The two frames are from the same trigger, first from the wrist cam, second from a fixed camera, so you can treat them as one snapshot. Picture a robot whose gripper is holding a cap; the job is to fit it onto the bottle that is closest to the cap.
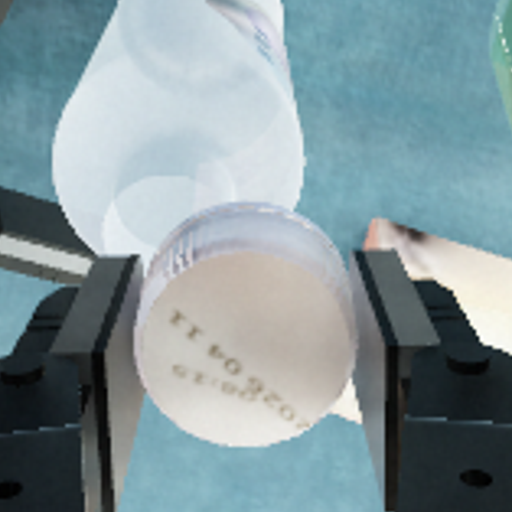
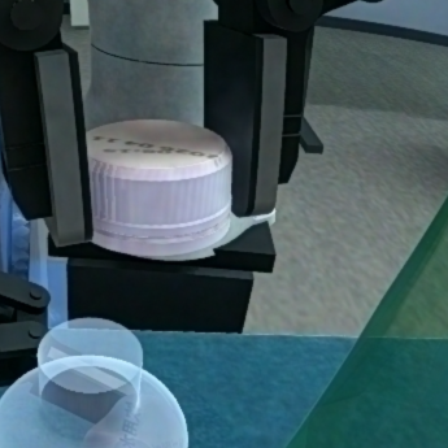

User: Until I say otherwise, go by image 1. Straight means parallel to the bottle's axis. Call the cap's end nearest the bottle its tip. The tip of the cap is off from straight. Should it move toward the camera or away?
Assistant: toward

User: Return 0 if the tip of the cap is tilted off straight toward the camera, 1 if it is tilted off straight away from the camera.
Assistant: 1

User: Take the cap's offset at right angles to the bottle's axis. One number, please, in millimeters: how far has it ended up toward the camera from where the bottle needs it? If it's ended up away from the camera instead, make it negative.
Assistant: +4.9 mm

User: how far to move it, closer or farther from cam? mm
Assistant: farther, 4.9 mm

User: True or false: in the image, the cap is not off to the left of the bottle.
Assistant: True
